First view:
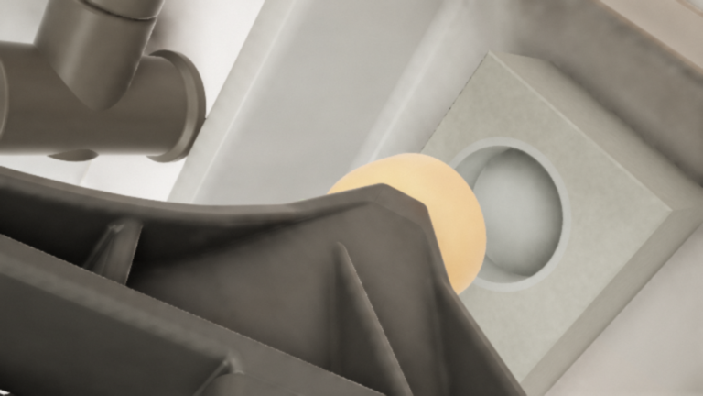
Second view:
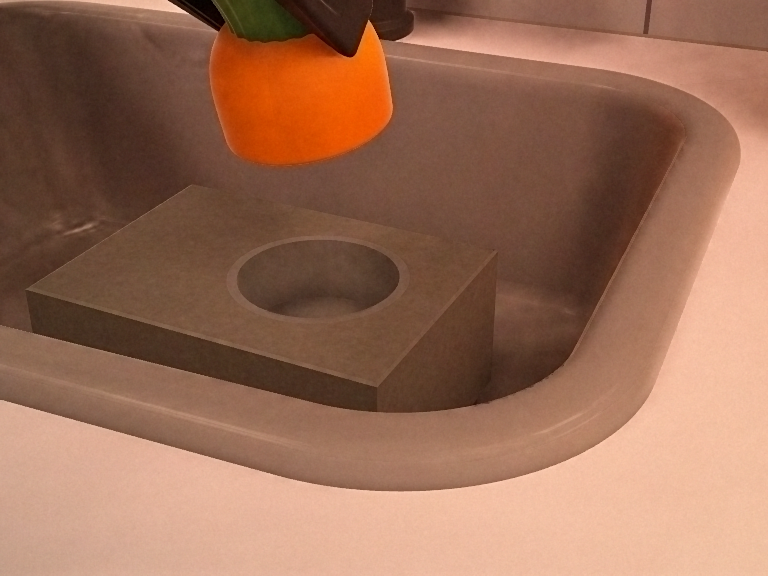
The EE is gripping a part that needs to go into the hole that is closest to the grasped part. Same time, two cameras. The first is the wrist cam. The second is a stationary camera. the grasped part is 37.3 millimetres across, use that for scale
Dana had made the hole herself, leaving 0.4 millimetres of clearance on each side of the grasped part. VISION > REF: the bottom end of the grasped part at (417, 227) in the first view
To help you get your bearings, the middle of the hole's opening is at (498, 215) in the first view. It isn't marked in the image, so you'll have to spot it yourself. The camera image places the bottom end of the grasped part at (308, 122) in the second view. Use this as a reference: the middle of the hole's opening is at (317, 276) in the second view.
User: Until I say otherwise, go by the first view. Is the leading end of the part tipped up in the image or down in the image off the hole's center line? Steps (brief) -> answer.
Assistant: Leading end at (417, 227)
10 mm back along its center line: (396, 238)
If it were straight, that would be at (392, 230)
The difference has a component of 8.5 px down in the image
At about 4.33 px/mm, that's 8.5 / 4.33 = 2.0 mm
Its tail end leans asin(2.0 / 10) = 12° that way, so its leading end points up in the image
Final answer: up

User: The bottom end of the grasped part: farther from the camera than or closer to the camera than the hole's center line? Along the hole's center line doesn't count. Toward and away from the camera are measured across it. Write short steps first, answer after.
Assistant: The first view: leading end at (417, 227), hole at (498, 215)
The second view: leading end at (308, 122), hole at (317, 276)
Let g be the gap along the axis, d the offset away from the first view's camera, and s the offset downward in the first view
s ≈ 0.7 mm
In the first view it looks 19.5 mm out along the axis: 0.5 g + 0.87 d = 19.5
In the second view it looks 33.4 mm out along the axis: 0.88 g + 0.45 d - 0.15 s = 33.4
Solving: g = 37.7 mm, d = 0.8 mm
Final answer: farther

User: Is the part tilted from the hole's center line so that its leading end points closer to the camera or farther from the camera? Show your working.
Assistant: Leading end at (417, 227)
10 mm back along its center line: (396, 238)
If it were straight, that would be at (392, 230)
The difference has a component of 2.1 px closer to the camera
At about 3.44 px/mm, that's 2.1 / 3.44 = 0.6 mm
Its tail end leans asin(0.6 / 10) = 3° that way, so its leading end points farther from the camera
Final answer: farther
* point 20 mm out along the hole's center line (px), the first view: (459, 219)
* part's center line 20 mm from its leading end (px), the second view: (289, 37)
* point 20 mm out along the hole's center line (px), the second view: (315, 197)
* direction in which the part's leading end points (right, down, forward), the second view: [0.16, 0.79, 0.59]
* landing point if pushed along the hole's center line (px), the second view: (313, 275)
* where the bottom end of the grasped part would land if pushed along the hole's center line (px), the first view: (496, 218)

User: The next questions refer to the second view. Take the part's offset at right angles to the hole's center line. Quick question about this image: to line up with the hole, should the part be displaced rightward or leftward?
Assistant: It should be displaced rightward.

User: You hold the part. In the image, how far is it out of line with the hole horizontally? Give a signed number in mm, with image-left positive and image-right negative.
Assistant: +0.9 mm
